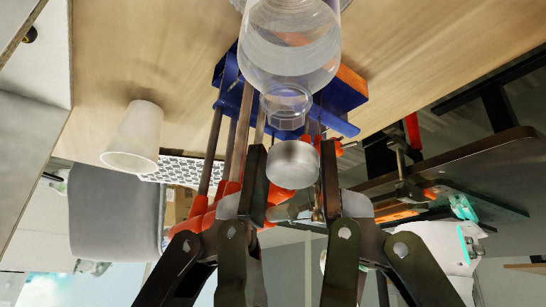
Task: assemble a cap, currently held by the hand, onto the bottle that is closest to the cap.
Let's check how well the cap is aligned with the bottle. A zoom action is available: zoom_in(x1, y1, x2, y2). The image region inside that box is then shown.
zoom_in(260, 80, 360, 180)
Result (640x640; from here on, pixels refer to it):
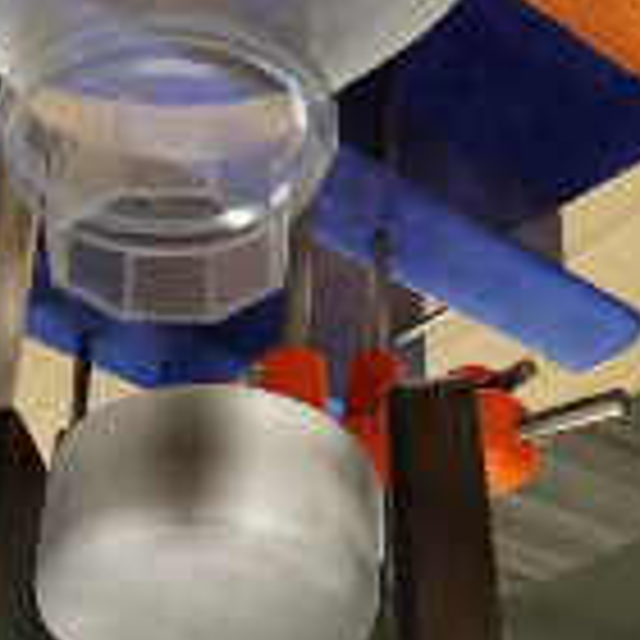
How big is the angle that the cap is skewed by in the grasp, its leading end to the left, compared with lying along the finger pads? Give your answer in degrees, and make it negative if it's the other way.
-1
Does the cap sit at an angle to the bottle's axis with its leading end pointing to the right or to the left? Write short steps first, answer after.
Leading end at (212, 494)
10 mm back along its center line: (205, 600)
If it were straight, that would be at (209, 611)
The difference has a component of 4.6 px to the left
At about 13.19 px/mm, that's 4.6 / 13.19 = 0.3 mm
Its rear end leans asin(0.3 / 10) = 2° that way, so its leading end points to the right
=> right
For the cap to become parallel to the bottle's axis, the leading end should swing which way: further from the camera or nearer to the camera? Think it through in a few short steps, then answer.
Leading end at (212, 494)
10 mm back along its center line: (205, 600)
If it were straight, that would be at (209, 611)
The difference has a component of 9.0 px nearer to the camera
At about 5.09 px/mm, that's 9.0 / 5.09 = 1.8 mm
Its rear end leans asin(1.8 / 10) = 10° that way, so its leading end points further from the camera
=> nearer
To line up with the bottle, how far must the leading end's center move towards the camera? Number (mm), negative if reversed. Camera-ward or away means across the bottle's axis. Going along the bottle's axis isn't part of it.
-0.3
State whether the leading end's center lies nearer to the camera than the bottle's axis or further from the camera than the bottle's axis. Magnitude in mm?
0.3 mm nearer
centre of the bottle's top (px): (168, 259)
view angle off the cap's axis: 53°
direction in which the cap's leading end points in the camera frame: [0.10, -0.79, 0.60]
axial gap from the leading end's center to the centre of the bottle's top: 22.4 mm
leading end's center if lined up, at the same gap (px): (158, 494)
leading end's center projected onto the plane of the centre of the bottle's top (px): (217, 258)
